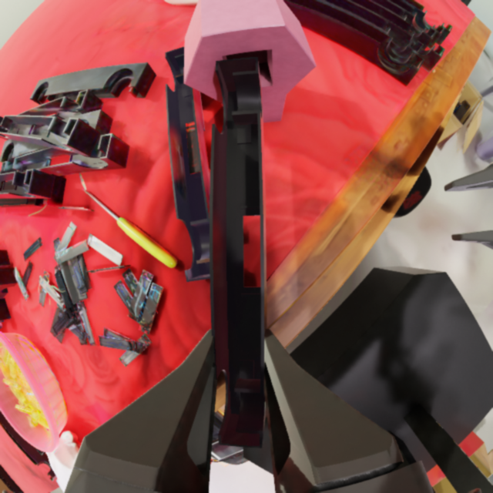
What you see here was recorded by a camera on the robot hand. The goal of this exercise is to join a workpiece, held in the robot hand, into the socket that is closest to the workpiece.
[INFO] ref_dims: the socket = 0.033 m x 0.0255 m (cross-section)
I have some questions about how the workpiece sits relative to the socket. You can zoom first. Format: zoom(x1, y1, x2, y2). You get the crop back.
zoom(90, 0, 350, 260)
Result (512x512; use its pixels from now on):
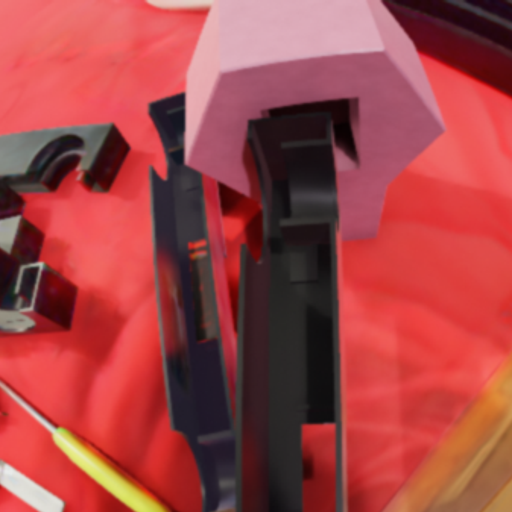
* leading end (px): [296, 148]
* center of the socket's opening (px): [315, 140]
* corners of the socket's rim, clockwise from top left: [259, 110], [358, 97], [360, 169], [279, 179]
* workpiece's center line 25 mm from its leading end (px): [296, 217]
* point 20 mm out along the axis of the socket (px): [323, 193]
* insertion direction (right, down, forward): [-0.11, -0.99, 0.02]
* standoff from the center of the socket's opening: 3 mm
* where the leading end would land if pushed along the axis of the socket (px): [295, 142]
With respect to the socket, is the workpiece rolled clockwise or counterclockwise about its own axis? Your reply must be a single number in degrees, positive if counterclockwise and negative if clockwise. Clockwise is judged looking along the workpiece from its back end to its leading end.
1
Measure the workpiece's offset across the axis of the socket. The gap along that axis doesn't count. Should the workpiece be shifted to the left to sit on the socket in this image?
No
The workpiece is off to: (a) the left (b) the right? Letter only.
a
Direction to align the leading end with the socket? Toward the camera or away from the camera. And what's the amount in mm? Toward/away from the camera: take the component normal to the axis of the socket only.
1 mm away
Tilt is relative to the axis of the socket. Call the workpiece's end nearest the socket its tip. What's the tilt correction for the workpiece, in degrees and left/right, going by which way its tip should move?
6° left
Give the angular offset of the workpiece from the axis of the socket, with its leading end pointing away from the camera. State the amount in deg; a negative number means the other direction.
1
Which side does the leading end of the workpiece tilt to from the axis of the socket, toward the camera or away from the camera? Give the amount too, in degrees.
1° away
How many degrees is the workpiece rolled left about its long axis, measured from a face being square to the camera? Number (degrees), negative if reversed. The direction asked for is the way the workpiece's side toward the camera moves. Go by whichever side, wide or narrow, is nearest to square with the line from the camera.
8
